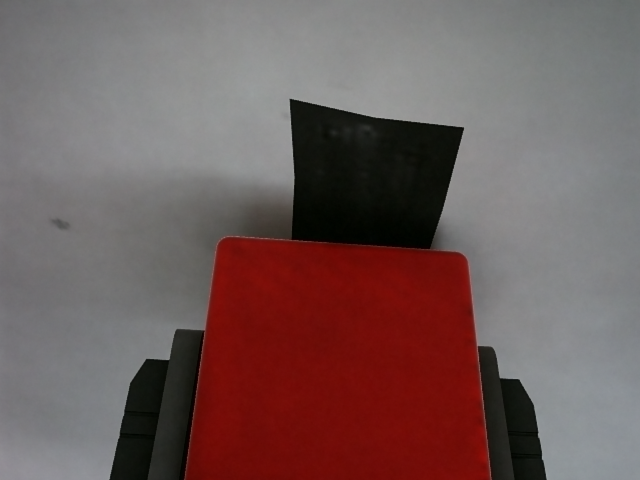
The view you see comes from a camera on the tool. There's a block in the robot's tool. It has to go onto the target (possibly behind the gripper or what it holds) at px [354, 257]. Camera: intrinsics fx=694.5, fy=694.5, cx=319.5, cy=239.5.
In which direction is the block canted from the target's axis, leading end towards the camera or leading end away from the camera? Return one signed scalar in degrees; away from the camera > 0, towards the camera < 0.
-1
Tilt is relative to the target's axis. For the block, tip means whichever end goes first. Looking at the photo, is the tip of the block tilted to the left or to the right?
To the left.
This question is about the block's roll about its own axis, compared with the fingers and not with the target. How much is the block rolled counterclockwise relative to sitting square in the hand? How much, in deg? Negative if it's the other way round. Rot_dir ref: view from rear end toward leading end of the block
-1
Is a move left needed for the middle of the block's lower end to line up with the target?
No
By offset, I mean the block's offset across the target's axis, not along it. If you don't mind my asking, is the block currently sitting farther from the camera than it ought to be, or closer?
farther
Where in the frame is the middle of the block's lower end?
x=332, y=300
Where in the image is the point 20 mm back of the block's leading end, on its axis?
x=330, y=390
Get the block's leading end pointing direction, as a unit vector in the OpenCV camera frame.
[0.03, -0.83, 0.56]
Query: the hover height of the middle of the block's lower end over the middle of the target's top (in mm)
10
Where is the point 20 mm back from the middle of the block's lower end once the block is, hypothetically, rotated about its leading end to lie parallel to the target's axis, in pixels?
x=312, y=386
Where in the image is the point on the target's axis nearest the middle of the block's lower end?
x=345, y=296
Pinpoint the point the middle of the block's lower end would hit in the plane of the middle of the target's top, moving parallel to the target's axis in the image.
x=342, y=262
